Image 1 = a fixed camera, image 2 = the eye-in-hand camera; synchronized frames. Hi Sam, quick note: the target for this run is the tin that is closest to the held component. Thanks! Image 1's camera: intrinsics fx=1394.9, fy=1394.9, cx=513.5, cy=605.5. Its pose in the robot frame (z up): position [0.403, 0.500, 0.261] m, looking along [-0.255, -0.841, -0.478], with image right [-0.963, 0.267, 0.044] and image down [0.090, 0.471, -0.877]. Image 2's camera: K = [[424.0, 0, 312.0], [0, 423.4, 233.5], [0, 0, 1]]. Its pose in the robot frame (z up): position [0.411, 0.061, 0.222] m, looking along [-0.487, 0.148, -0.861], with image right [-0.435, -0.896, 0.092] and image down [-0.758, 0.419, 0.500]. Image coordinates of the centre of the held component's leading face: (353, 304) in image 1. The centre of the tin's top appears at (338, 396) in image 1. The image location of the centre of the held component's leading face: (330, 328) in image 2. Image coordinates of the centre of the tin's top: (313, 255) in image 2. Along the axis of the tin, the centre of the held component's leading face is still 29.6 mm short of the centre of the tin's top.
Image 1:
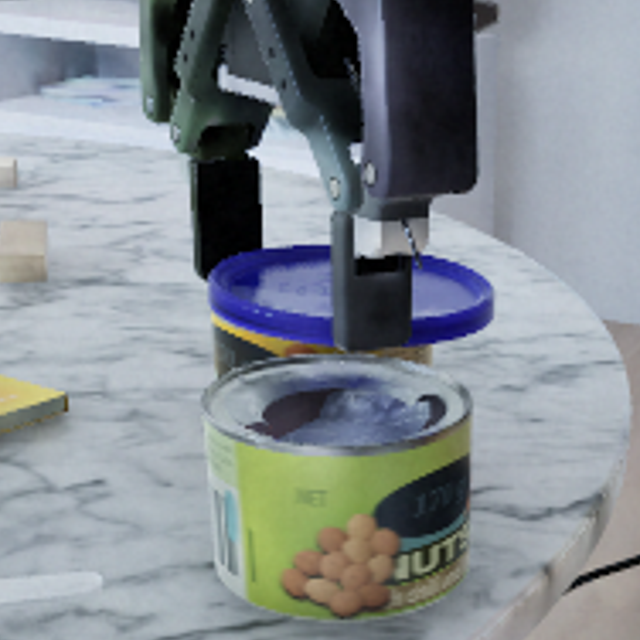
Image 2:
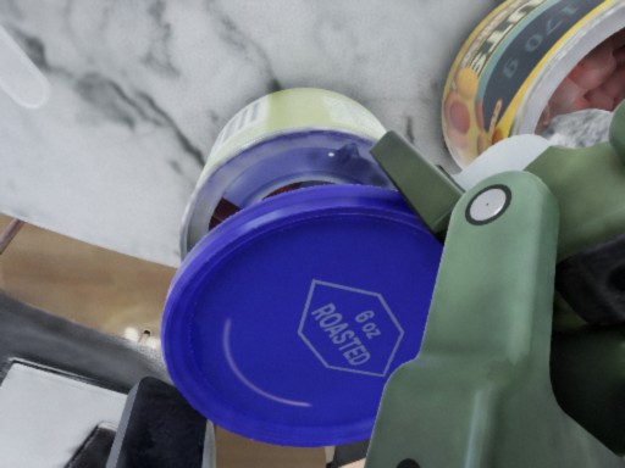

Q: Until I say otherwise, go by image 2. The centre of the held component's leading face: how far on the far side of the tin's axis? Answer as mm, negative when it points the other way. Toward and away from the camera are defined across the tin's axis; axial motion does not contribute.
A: 4.9
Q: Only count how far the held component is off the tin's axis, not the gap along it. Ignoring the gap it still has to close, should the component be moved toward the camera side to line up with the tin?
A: Yes
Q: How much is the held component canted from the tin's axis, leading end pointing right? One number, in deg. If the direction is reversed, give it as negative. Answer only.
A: -0.7
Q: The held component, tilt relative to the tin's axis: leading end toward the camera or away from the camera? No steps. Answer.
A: Toward
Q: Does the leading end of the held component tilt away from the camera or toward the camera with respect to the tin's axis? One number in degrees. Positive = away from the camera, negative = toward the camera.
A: -1.9
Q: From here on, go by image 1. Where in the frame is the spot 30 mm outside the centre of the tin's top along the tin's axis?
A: (336, 303)
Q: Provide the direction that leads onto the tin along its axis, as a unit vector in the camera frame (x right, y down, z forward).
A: [-0.04, 0.88, 0.48]
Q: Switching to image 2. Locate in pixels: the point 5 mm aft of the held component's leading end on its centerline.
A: (332, 342)
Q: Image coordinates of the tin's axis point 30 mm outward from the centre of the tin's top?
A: (323, 317)
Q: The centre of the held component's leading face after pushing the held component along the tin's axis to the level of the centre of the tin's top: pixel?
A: (318, 267)
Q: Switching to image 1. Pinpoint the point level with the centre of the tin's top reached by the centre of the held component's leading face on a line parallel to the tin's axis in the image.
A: (354, 395)
